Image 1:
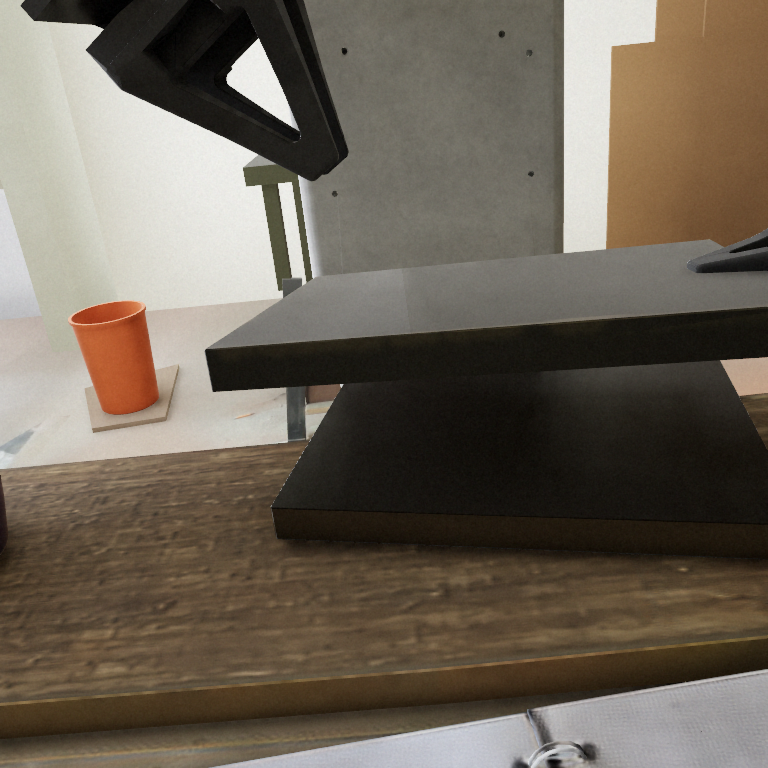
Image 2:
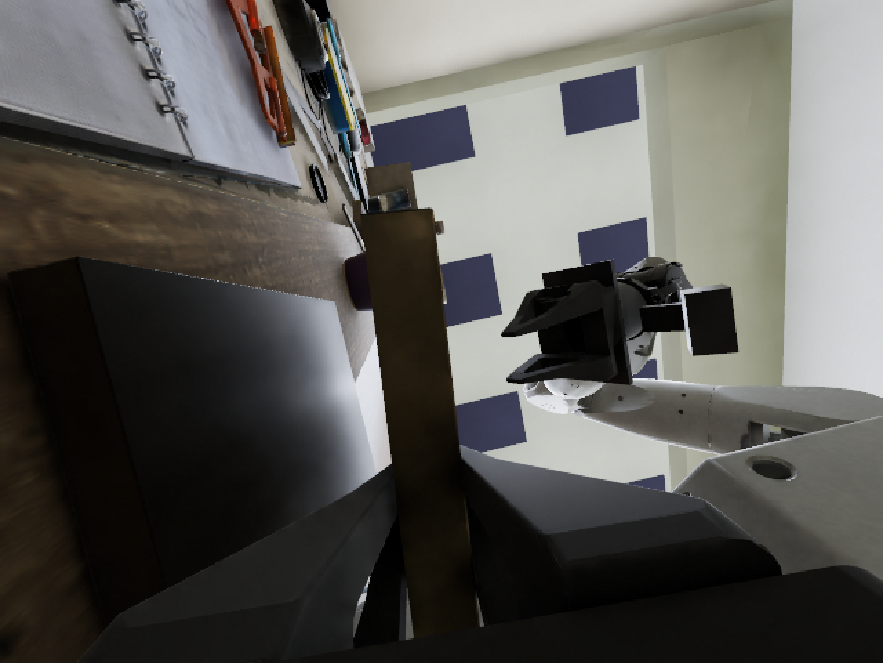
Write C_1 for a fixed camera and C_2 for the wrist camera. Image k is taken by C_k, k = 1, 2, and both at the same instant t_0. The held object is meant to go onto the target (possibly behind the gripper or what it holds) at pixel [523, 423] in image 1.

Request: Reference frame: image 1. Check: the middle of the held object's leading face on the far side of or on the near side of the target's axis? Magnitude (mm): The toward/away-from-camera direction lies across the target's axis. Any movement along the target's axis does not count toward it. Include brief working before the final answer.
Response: Image 1: leading end at (499, 322), target at (523, 423)
Image 2: leading end at (409, 413), target at (314, 431)
Let g be the gap along the axis, d the offset away from image 1's camera, and s the offset to the right in image 1
s ≈ -9.0 mm
In image 1 it looks 43.5 mm out along the axis: 0.89 g + 0.47 d + 0.01 s = 43.5
In image 2 it looks 1.9 mm across the axis (down is positive): 0.96 d + 0.29 s = 1.9
Solving: g = 46.5 mm, d = 4.7 mm
So: 4.7 mm to the far side
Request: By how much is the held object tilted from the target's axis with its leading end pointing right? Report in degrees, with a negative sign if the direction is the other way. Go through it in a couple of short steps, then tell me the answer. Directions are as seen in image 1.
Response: Leading end at (499, 322)
10 mm back along its center line: (498, 299)
If it were straight, that would be at (498, 300)
The difference has a component of 1.0 px left
At about 2.38 px/mm, that's 1.0 / 2.38 = 0.4 mm
Its rear end leans asin(0.4 / 10) = 2° that way, so its leading end points right
So: 2
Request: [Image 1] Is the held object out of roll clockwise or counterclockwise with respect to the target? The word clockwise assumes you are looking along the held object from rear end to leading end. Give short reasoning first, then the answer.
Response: Across its leading end, its midline runs from (276, 339) to (754, 302)
Matched to the target, that would run from (279, 337) to (756, 304)
So it's rolled about 2° counterclockwise
So: counterclockwise
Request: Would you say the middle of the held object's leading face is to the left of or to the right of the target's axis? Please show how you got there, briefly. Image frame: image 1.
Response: Leading end at (499, 322), target at (523, 423)
Gap along the axis ≈ 46.8 mm
Pushed straight on, it lands at (503, 419)
Its miss has a component of 20.3 px left
Scale that way ≈ 2.25 px/mm
Offset = 20.3 / 2.25 = 9.0 mm
So: left
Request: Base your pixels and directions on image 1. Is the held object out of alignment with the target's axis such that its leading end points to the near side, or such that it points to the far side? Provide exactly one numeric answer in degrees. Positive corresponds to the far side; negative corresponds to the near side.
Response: -7
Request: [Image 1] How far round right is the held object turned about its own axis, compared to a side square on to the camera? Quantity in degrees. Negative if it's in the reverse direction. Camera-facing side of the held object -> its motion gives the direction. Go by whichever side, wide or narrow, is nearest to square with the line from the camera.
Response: -3
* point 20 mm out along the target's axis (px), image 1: (522, 383)
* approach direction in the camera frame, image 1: [0.10, 0.91, 0.41]
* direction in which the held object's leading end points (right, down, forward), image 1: [0.12, 0.95, 0.29]
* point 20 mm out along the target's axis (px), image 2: (353, 422)
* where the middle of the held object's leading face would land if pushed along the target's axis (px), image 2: (322, 433)
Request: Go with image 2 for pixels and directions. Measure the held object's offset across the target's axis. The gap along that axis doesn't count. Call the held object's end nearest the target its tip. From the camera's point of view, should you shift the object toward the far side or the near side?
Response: The near side
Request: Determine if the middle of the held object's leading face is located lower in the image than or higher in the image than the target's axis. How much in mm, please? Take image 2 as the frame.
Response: 1.9 mm lower
